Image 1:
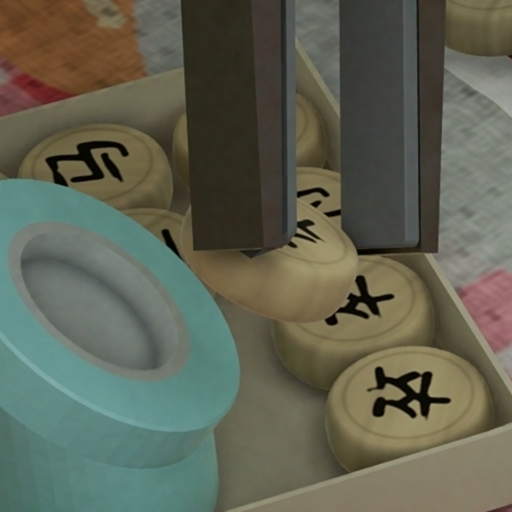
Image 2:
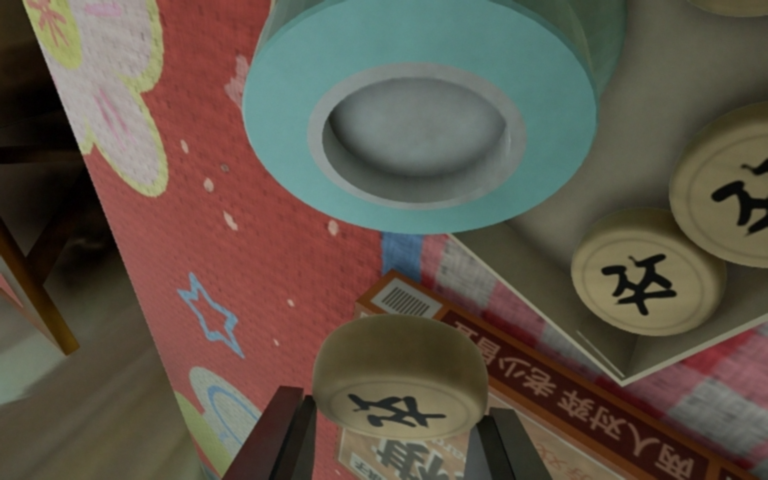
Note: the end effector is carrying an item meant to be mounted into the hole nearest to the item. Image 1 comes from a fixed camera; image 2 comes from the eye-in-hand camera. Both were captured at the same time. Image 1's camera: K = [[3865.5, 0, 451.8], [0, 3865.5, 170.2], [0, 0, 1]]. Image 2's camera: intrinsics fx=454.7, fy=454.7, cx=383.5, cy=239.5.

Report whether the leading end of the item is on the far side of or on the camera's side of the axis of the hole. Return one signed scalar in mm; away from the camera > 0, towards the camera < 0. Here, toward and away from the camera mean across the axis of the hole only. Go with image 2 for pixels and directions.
20.4
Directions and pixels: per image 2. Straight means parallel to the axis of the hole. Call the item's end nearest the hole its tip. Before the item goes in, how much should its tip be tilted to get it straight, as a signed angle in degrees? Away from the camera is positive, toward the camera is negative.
-13°
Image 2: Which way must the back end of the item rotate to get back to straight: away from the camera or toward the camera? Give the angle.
Away from the camera, 13°
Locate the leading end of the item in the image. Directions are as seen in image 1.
(254, 279)
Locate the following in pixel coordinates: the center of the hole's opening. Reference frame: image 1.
(99, 300)
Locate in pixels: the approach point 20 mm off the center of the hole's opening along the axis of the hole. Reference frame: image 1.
(165, 218)
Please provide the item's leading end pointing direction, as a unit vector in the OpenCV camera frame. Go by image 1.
[-0.43, 0.83, 0.35]
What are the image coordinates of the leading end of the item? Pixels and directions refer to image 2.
(401, 351)
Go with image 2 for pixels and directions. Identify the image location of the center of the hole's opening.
(414, 151)
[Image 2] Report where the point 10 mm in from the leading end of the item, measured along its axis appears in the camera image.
(397, 407)
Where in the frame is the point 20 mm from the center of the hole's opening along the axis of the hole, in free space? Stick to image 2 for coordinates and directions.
(408, 259)
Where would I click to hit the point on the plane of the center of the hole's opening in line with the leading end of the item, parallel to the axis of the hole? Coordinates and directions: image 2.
(409, 217)
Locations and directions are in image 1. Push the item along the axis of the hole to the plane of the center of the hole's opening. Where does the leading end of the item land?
(160, 394)
